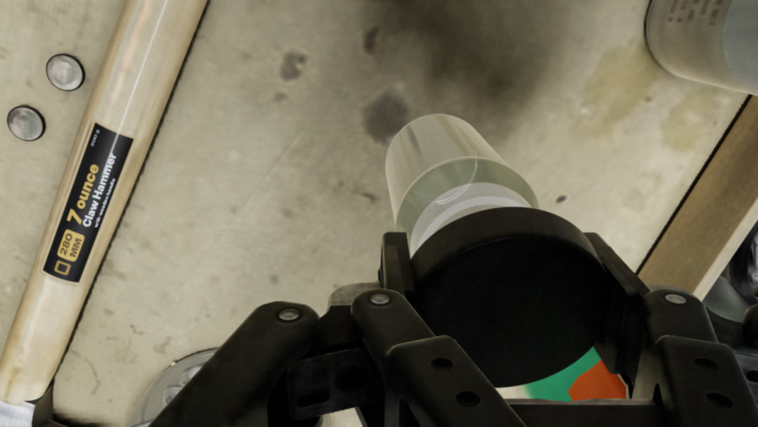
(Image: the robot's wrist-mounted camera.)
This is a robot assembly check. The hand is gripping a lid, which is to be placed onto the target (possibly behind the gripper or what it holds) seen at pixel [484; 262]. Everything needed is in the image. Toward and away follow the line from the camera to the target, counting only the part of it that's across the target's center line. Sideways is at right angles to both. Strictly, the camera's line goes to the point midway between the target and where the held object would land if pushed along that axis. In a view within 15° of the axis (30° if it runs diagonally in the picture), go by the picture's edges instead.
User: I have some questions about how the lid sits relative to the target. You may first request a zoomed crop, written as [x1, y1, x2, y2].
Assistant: [330, 97, 660, 427]
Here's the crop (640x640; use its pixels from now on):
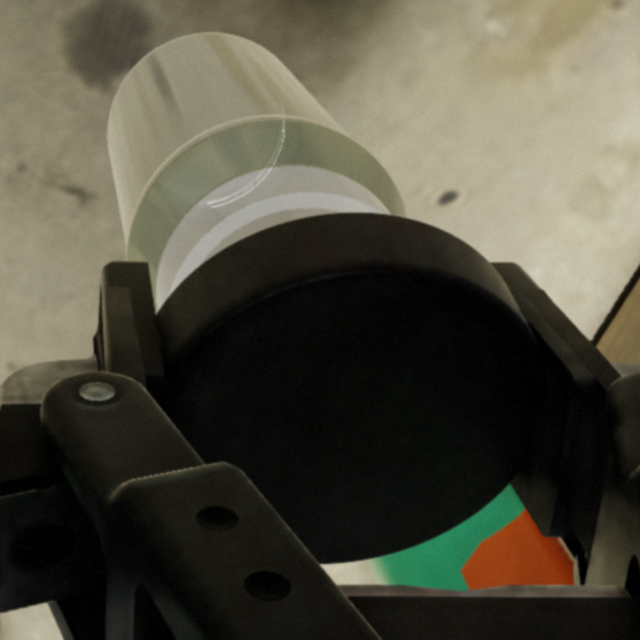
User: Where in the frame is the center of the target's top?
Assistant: (299, 320)
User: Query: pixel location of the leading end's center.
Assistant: (327, 371)
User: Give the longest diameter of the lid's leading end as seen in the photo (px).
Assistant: 387 px
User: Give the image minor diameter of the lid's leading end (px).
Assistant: 286 px
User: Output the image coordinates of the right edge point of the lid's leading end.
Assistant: (513, 301)
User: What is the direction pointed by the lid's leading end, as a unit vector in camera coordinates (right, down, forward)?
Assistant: [-0.03, -0.56, 0.83]
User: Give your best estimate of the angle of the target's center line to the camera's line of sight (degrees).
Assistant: 29°
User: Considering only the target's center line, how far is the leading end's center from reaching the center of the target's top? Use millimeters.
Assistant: 21 mm
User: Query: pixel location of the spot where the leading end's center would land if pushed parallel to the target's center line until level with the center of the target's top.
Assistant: (293, 303)
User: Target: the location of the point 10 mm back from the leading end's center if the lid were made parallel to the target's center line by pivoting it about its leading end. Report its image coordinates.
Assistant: (346, 410)
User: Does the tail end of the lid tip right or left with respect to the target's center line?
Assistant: left
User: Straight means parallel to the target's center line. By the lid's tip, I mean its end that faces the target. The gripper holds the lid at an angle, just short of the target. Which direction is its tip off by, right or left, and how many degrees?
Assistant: Right, 6 degrees
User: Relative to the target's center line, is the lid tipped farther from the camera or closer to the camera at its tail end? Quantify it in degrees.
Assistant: farther, 11°
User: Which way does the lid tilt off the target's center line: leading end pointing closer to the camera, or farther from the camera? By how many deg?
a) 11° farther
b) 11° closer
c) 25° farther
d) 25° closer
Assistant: b
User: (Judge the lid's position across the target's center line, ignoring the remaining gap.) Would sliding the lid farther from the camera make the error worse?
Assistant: No
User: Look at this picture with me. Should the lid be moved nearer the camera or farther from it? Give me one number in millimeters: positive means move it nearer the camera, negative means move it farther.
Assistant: -3 mm
